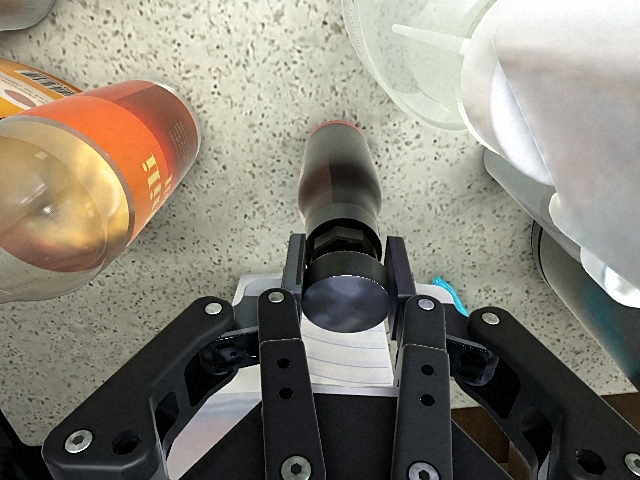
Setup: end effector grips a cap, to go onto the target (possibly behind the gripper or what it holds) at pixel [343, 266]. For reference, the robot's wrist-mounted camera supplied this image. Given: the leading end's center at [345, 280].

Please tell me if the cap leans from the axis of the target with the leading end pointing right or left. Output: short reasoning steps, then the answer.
Leading end at [345, 280]
10 mm back along its center line: [345, 301]
If it were straight, that would be at [346, 296]
The difference has a component of 1.4 px left
At about 2.82 px/mm, that's 1.4 / 2.82 = 0.5 mm
Its rear end leans asin(0.5 / 10) = 3° that way, so its leading end points right
Answer: right
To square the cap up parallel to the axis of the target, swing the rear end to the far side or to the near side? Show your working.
Leading end at [345, 280]
10 mm back along its center line: [345, 301]
If it were straight, that would be at [346, 296]
The difference has a component of 6.0 px to the far side
At about 2.33 px/mm, that's 6.0 / 2.33 = 2.6 mm
Its rear end leans asin(2.6 / 10) = 15° that way, so its leading end points to the near side
Answer: near side
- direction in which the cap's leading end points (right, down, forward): [0.04, -0.67, 0.74]
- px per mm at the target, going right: 2.5
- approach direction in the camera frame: [0.02, -0.46, 0.89]
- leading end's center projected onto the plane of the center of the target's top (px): [344, 266]
